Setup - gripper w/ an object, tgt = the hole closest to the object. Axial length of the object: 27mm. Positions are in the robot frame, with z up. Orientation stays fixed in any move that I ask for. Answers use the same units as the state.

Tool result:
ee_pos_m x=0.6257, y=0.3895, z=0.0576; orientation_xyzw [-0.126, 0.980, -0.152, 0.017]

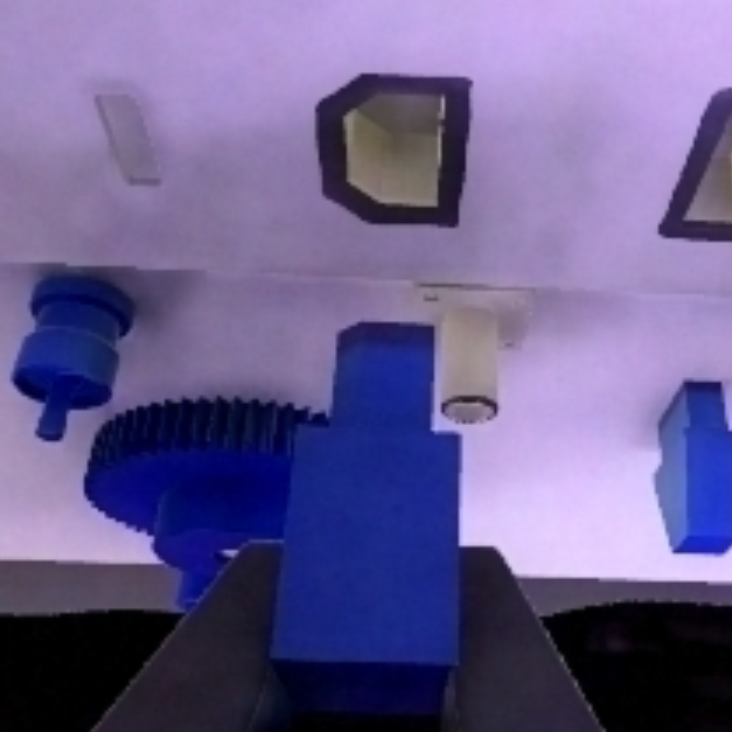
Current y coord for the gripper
0.3895 m
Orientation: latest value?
[-0.126, 0.980, -0.152, 0.017]
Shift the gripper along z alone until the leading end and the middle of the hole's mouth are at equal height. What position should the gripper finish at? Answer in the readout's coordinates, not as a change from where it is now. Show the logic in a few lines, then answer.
Now at x=0.6257, y=0.3895, z=0.0576
Move by x=0.0000, y=0.0000, z=-0.0264
x: 0.6257 + 0.0000 = 0.6257
y: 0.3895 + 0.0000 = 0.3895
z: 0.0576 - 0.0264 = 0.0312
Answer: x=0.6257, y=0.3895, z=0.0312
